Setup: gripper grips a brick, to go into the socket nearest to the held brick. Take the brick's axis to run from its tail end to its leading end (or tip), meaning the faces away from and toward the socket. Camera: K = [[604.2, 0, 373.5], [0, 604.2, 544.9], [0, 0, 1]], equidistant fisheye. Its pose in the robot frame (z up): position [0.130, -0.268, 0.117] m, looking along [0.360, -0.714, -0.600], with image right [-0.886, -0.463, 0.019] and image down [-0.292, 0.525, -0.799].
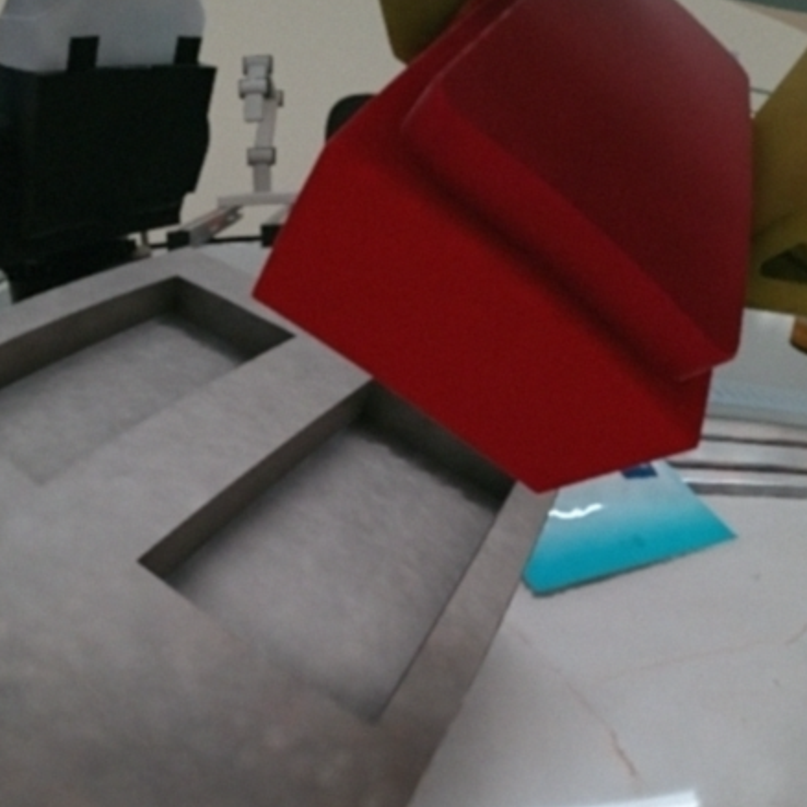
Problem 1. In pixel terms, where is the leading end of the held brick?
(515, 196)

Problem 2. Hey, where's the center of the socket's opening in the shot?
(373, 501)

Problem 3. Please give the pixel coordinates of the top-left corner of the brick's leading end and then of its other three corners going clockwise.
(489, 29), (649, 162), (538, 497), (247, 296)

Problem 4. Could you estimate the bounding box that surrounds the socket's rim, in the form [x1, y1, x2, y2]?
[134, 376, 525, 727]

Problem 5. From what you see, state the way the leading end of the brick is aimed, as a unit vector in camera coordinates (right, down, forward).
[-0.39, 0.11, 0.91]

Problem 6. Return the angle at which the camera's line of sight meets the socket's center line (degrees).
50°

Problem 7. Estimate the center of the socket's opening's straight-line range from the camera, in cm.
9.5 cm

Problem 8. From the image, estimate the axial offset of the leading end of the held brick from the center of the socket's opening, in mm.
50.9 mm

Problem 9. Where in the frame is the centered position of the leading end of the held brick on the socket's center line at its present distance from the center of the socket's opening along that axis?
(513, 195)

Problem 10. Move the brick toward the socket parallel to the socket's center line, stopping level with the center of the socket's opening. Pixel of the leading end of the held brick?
(375, 502)

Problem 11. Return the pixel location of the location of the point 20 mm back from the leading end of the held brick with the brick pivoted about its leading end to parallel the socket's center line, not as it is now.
(584, 48)

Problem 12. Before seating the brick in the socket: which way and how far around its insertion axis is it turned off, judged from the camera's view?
counterclockwise 14°

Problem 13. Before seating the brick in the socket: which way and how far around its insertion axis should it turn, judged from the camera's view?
clockwise 14°

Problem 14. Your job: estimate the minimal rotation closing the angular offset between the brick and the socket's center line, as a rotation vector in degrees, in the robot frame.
[24, 24, 8]

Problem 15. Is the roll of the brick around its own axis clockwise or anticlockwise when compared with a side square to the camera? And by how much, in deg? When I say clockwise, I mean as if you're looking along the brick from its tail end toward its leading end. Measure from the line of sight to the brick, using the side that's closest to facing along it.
anticlockwise, 10°

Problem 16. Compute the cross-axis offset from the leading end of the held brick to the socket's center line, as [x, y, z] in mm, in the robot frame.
[0.2, 0.0, 0.1]

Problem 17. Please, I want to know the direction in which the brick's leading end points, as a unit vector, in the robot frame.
[0.65, -0.41, -0.64]

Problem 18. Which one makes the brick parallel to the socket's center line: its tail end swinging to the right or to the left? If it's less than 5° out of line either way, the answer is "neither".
left

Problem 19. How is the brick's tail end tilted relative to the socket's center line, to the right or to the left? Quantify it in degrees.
right, 17°

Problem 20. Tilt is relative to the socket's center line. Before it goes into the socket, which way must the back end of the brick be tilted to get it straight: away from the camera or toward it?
The back end must be tilted 31° away from the camera.

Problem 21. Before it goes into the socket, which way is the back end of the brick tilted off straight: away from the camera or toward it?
The back end is tilted 31° toward the camera.

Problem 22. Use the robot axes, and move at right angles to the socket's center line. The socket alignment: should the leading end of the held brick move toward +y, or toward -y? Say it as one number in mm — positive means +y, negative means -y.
0.0
